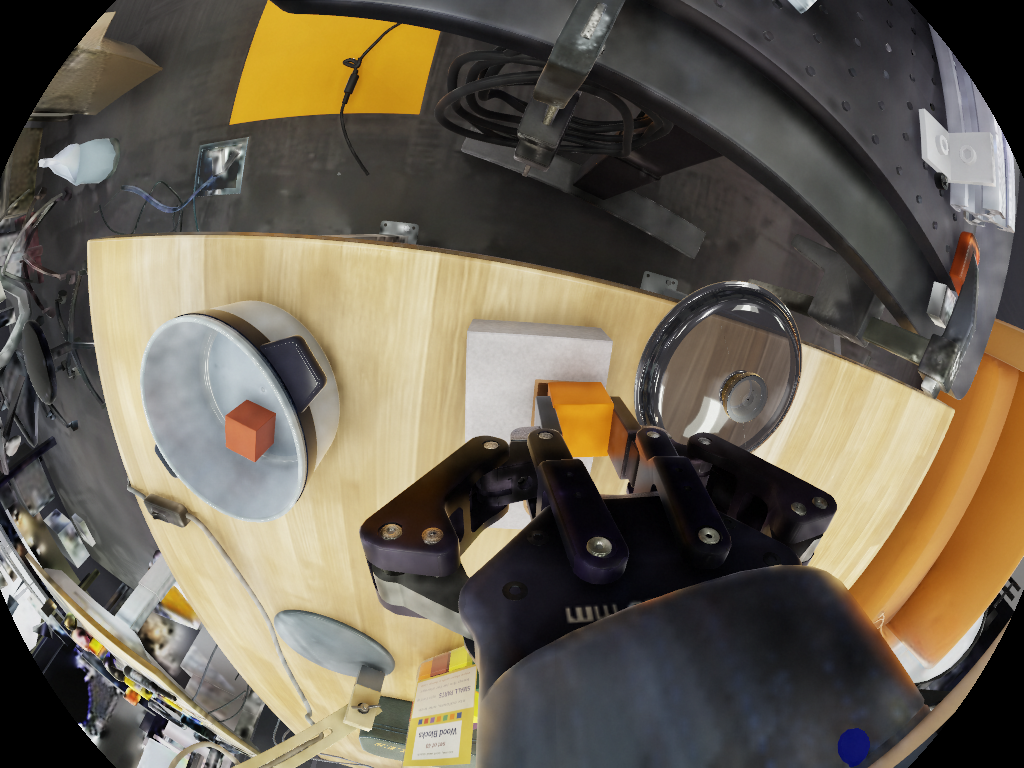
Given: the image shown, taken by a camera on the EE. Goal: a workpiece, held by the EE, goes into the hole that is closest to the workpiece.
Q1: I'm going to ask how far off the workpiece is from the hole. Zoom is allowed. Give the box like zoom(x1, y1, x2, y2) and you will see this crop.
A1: zoom(500, 340, 630, 470)
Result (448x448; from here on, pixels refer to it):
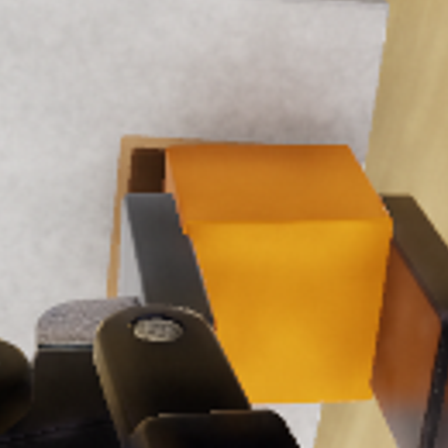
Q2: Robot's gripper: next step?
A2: Turn the workpiece 4° clockwise, as seen from its rear end. Shift the workpiece 5.4 mm left and 0.8 mm to the far side. Then push it straight in.
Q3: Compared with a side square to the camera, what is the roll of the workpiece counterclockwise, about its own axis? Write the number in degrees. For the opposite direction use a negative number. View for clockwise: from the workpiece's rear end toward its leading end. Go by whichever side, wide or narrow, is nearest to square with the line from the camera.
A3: -21
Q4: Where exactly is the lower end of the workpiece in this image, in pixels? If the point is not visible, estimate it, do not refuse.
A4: [253, 229]
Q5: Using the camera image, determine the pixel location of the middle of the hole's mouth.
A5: [217, 241]
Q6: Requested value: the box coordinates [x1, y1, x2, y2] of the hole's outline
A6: [115, 146, 323, 329]
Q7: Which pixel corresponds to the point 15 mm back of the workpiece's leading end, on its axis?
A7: [270, 277]
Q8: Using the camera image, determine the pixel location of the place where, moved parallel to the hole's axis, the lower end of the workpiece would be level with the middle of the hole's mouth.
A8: [252, 226]
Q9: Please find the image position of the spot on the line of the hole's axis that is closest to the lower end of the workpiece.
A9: [218, 245]
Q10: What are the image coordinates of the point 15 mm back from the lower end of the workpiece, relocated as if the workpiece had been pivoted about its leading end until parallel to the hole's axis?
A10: [269, 278]
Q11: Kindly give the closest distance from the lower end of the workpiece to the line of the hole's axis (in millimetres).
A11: 5.4 mm
